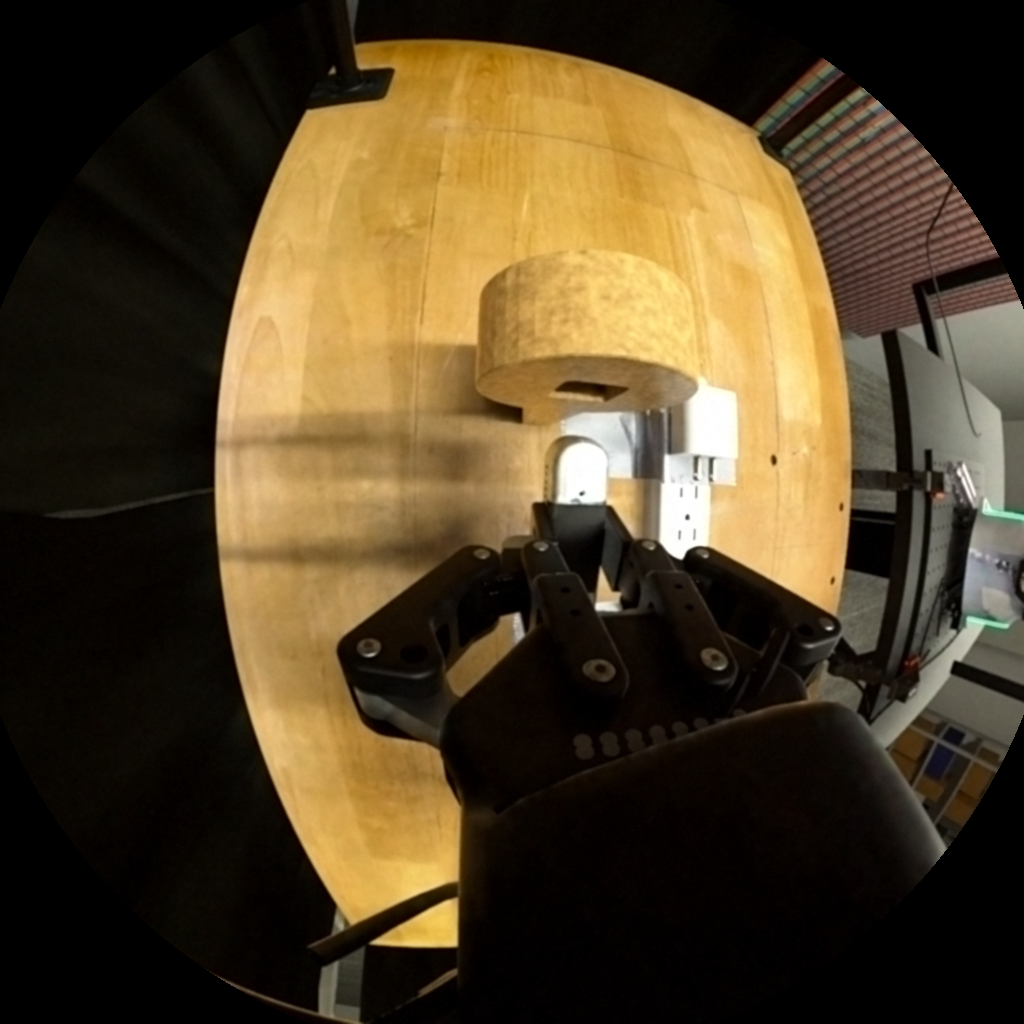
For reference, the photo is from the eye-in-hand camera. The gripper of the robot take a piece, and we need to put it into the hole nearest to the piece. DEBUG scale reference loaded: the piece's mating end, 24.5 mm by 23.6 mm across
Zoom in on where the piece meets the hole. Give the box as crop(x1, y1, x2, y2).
crop(380, 330, 680, 630)
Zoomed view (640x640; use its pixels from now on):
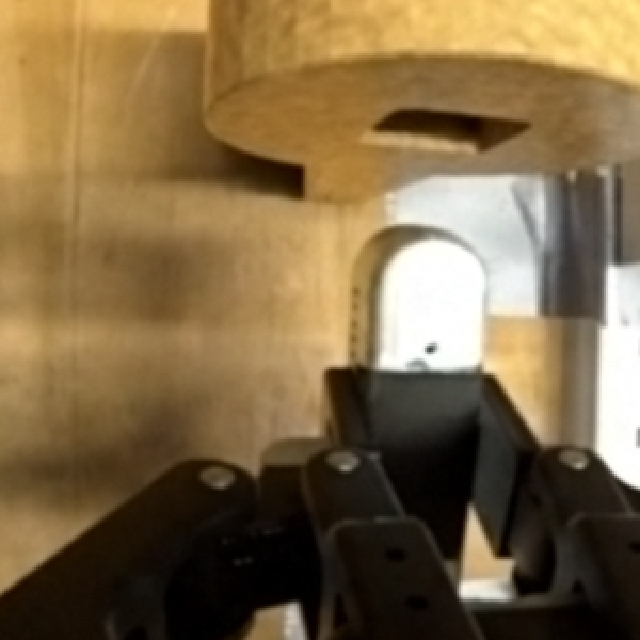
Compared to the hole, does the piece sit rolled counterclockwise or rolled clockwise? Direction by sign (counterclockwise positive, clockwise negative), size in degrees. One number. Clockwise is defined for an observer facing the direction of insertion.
7
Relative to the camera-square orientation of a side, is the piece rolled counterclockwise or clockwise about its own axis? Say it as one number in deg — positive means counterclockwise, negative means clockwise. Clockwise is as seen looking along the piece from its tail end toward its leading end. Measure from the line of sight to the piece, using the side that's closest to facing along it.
-12
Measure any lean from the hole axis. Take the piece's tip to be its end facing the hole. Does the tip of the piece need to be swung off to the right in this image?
No.
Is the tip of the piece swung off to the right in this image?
Yes.
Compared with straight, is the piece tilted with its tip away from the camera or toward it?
It's tilted with its tip toward the camera.
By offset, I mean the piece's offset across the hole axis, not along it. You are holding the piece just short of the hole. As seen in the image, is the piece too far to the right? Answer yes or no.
No
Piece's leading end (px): [420, 224]
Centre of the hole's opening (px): [443, 132]
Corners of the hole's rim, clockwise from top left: [354, 142], [396, 106], [542, 123], [480, 154]
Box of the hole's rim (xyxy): [354, 106, 542, 154]
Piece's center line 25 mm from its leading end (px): [413, 353]
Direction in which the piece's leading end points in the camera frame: [0.03, -0.97, -0.23]
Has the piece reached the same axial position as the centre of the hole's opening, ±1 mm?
No
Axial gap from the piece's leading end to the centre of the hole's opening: 18.3 mm
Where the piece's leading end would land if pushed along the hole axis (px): [420, 132]
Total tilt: 9 degrees
